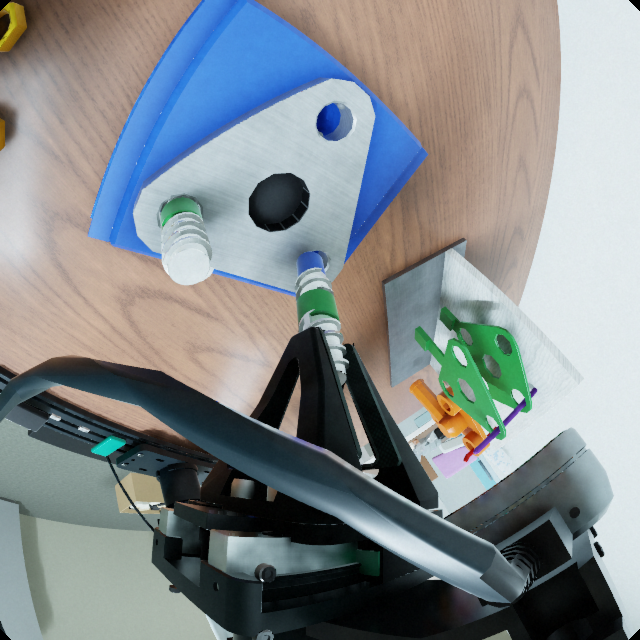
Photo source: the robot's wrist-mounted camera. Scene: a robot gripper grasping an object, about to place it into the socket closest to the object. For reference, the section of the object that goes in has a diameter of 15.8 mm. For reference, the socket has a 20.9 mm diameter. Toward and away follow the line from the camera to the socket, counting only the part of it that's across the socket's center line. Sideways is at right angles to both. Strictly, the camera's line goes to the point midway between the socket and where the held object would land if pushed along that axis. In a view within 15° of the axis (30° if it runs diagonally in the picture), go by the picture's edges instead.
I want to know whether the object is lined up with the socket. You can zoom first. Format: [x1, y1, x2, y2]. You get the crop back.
[240, 220, 370, 350]
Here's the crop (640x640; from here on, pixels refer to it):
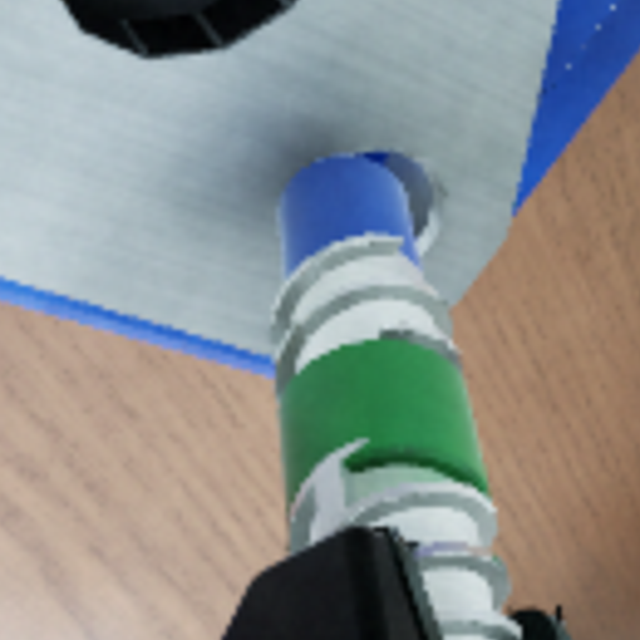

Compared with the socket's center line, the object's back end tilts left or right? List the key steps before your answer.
Leading end at [340, 196]
50 mm back along its center line: [385, 487]
If it were straight, that would be at [540, 463]
The difference has a component of 136.3 px left
At about 9.99 px/mm, that's 136.3 / 9.99 = 13.6 mm
Its back end leans asin(13.6 / 50) = 16° that way, so its leading end points right
Answer: left

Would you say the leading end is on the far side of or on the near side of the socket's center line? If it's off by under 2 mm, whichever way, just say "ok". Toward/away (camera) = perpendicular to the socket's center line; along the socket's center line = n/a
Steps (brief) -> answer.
Leading end at [340, 196], socket at [364, 224]
Gap along the axis ≈ 4.1 mm
Pushed straight in, it lands at [327, 179]
Its miss has a component of 58.2 px to the near side
Scale that way ≈ 5.77 px/mm
Offset = 58.2 / 5.77 = 10.1 mm
Answer: near side

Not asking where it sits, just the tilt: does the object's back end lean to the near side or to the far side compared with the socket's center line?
near side
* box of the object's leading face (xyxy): [283, 148, 397, 242]
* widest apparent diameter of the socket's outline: 171 px
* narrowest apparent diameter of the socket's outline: 123 px
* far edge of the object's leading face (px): [366, 235]
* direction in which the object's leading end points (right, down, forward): [-0.11, -0.72, 0.69]
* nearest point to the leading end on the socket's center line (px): [377, 241]
